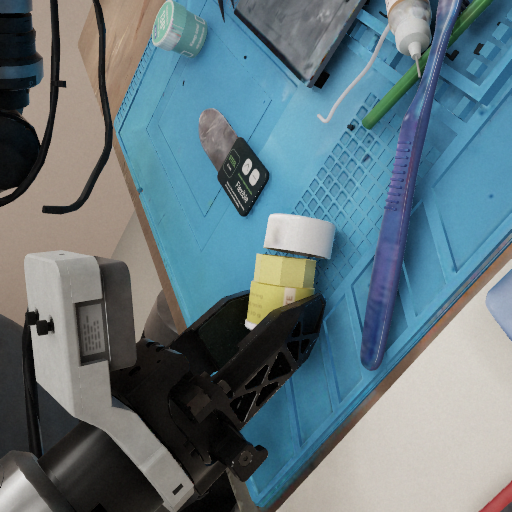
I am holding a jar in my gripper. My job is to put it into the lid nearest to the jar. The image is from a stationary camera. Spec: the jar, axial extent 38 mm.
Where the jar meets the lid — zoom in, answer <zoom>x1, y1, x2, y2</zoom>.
<zoom>230, 200, 380, 350</zoom>
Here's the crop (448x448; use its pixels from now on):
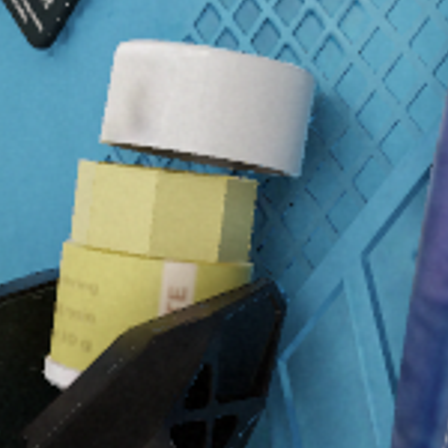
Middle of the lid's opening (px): (199, 159)
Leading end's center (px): (167, 170)
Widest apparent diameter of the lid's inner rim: 187 px
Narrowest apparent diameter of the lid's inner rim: 9 px
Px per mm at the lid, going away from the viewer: 0.3
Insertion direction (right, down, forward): [0.17, -0.98, 0.03]
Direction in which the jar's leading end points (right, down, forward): [0.12, -0.99, -0.03]
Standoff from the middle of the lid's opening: 2.8 mm
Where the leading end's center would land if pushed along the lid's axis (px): (170, 154)

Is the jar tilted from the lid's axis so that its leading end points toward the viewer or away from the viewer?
Toward

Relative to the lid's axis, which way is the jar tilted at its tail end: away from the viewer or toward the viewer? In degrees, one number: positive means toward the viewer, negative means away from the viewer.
-3.5

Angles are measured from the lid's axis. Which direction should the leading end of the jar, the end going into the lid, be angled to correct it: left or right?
right

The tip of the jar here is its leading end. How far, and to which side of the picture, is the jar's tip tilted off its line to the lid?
3.0° to the left

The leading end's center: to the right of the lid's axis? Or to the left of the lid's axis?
Left

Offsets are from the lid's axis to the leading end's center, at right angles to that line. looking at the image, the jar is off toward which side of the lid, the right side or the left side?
the left side
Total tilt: 4.6°
